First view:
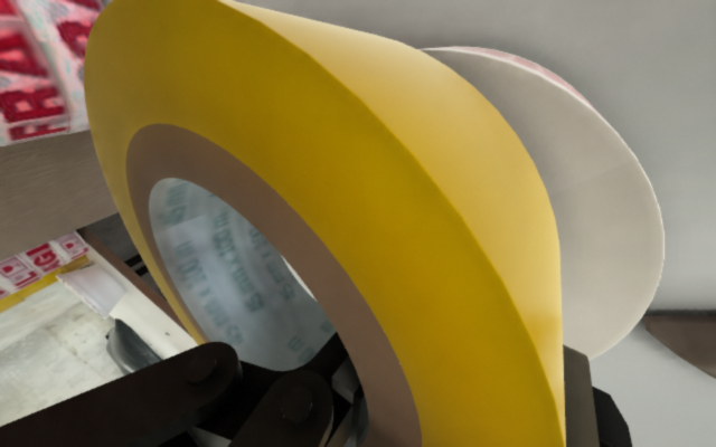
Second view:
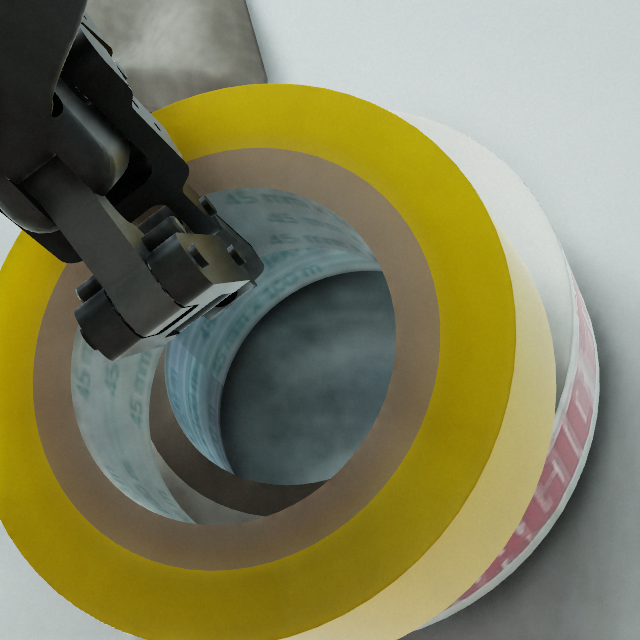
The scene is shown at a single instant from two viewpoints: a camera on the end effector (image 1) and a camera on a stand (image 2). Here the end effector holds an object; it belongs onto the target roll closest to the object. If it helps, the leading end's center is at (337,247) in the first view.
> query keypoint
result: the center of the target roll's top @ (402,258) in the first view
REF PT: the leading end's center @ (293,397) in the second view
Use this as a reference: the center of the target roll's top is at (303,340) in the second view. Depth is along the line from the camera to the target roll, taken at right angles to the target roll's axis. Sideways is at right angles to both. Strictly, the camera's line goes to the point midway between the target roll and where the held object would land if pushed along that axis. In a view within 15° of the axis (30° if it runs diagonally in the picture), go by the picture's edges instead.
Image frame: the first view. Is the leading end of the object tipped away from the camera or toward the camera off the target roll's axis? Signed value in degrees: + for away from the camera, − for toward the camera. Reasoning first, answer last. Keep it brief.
Leading end at (337,247)
30 mm back along its center line: (273,298)
If it were straight, that would be at (281,308)
The difference has a component of 1.8 px toward the camera
At about 1.5 px/mm, that's 1.8 / 1.5 = 1.2 mm
Its rear end leans asin(1.2 / 30) = 2° that way, so its leading end points away from the camera
Answer: 2
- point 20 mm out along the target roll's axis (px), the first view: (382,293)
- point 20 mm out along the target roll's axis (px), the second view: (277,308)
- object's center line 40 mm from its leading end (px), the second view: (229,352)
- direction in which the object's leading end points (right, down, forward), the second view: [0.34, 0.29, 0.90]
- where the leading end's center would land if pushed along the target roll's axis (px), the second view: (313,419)
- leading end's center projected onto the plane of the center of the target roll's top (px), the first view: (357,226)
